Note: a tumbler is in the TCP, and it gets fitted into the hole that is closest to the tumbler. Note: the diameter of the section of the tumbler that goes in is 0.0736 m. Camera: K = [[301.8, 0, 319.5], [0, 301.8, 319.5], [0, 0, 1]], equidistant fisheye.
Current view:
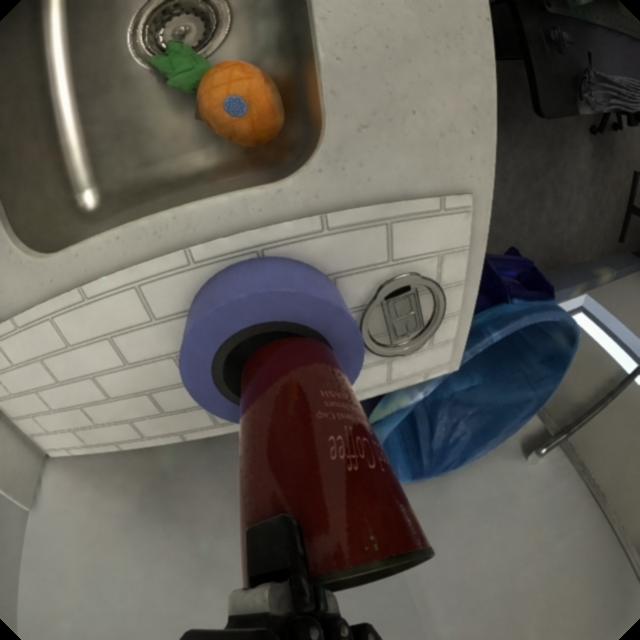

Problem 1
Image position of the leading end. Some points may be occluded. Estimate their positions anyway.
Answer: (291, 374)
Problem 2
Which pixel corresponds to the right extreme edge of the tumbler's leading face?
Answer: (338, 366)
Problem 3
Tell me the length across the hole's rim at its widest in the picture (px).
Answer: 102
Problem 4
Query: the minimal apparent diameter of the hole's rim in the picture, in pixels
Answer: 73
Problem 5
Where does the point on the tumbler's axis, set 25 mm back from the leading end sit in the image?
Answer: (296, 401)
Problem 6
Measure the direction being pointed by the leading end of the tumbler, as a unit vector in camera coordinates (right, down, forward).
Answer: [-0.21, -0.56, 0.80]
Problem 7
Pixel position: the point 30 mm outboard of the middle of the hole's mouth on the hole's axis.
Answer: (279, 404)
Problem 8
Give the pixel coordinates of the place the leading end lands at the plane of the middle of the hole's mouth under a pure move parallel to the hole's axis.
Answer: (289, 369)
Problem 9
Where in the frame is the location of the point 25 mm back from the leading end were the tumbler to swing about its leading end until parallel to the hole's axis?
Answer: (297, 402)
